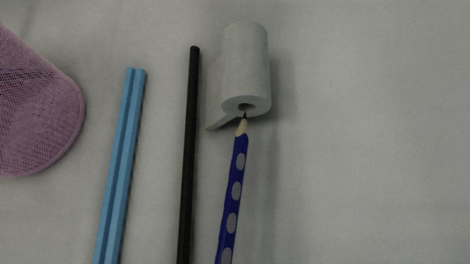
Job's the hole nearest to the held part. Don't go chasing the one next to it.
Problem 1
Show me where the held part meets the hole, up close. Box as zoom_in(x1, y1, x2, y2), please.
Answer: zoom_in(200, 70, 300, 170)
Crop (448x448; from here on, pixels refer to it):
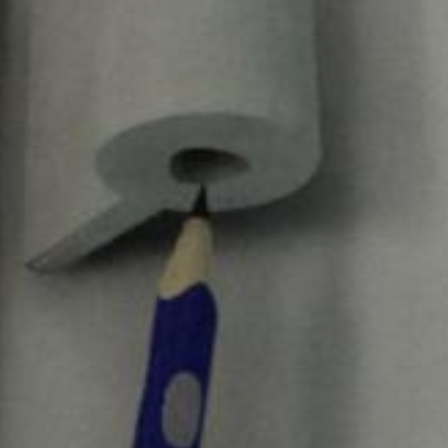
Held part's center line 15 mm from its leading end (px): (185, 305)
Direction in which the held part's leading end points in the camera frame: [0.15, -0.90, 0.40]
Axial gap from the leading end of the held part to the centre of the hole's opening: 2.6 mm
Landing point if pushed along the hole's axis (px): (203, 165)
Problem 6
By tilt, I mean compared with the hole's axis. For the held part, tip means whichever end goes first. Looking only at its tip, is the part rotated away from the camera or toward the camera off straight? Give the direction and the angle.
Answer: Away from the camera, 3.7°
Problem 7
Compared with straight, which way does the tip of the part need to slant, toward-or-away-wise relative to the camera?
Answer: Toward the camera
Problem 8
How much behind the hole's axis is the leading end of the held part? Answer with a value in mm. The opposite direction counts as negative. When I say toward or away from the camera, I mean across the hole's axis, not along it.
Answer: -0.3
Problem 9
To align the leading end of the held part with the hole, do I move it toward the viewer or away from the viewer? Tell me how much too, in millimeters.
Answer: 0.3 mm away
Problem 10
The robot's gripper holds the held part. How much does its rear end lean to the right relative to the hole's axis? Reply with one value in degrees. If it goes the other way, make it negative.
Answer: -8.6
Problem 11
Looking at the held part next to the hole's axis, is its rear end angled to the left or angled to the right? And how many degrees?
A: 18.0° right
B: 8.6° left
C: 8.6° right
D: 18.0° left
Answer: B
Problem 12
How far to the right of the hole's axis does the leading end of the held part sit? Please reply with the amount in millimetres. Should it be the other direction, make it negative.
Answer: -0.3
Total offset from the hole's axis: 0.5 mm
